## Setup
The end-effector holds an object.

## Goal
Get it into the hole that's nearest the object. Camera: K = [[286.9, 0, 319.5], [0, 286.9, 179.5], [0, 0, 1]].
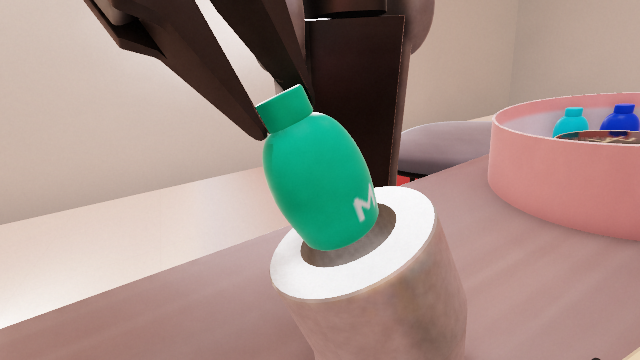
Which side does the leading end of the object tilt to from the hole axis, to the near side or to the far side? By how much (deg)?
far side, 1°
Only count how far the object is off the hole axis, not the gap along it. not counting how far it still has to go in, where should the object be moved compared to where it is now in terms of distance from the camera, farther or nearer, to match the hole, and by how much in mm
nearer, 3.4 mm
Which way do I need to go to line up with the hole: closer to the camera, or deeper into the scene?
Closer to the camera.
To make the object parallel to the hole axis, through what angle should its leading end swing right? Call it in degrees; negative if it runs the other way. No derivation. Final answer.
-1
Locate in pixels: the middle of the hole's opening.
(346, 231)
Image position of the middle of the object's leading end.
(342, 226)
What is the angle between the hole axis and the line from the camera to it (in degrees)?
61°
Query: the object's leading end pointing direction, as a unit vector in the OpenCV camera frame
[0.42, 0.85, 0.32]
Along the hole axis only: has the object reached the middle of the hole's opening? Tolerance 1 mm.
yes
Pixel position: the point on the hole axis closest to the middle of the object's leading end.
(346, 230)
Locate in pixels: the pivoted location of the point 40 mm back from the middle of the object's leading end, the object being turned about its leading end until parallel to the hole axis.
(280, 97)
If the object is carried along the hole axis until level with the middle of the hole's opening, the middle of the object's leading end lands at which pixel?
(342, 226)
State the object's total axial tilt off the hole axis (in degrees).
1°
